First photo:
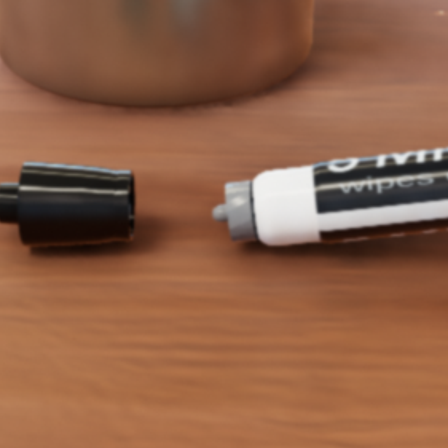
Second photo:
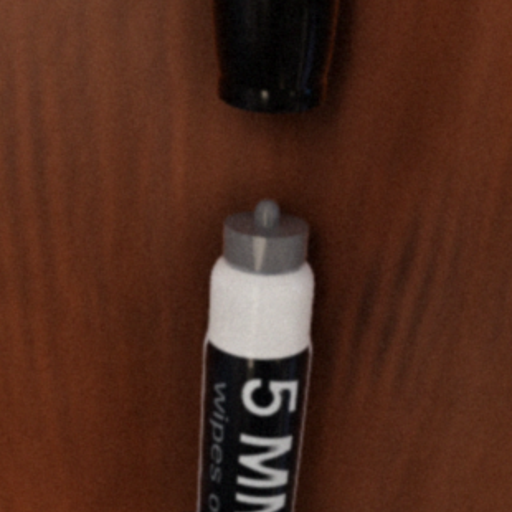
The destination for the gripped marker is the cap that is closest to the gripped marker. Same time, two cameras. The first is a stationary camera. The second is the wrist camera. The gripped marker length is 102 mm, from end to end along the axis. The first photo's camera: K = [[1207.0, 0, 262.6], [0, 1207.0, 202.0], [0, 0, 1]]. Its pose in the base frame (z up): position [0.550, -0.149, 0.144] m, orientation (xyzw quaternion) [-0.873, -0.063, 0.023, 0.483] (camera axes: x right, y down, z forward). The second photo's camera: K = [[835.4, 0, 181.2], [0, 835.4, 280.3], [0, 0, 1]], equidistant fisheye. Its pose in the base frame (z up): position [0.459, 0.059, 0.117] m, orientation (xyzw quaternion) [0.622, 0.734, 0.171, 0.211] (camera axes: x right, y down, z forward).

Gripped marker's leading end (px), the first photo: (212, 214)
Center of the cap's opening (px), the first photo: (132, 205)
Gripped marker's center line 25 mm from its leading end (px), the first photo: (326, 202)
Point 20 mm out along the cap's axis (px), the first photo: (224, 207)
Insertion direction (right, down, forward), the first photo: [-1.00, -0.02, -0.02]
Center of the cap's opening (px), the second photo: (271, 96)
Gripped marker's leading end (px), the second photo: (268, 199)
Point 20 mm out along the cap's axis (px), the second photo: (266, 221)
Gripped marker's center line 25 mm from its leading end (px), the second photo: (258, 346)
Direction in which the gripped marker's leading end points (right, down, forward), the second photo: [0.02, -0.92, -0.38]
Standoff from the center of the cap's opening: 17.3 mm
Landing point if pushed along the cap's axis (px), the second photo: (272, 91)
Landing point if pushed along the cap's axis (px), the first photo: (132, 213)
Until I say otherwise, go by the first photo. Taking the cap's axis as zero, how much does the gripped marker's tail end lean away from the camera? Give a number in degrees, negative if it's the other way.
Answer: -6
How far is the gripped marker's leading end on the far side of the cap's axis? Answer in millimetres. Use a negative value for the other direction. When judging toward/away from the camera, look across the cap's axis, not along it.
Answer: 1.3
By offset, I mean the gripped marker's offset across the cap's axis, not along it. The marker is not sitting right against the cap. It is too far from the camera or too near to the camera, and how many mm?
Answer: Too far from the camera, by 1.3 mm.
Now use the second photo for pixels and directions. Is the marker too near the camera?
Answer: No
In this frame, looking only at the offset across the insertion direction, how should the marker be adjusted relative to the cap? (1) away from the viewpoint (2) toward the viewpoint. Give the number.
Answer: 2
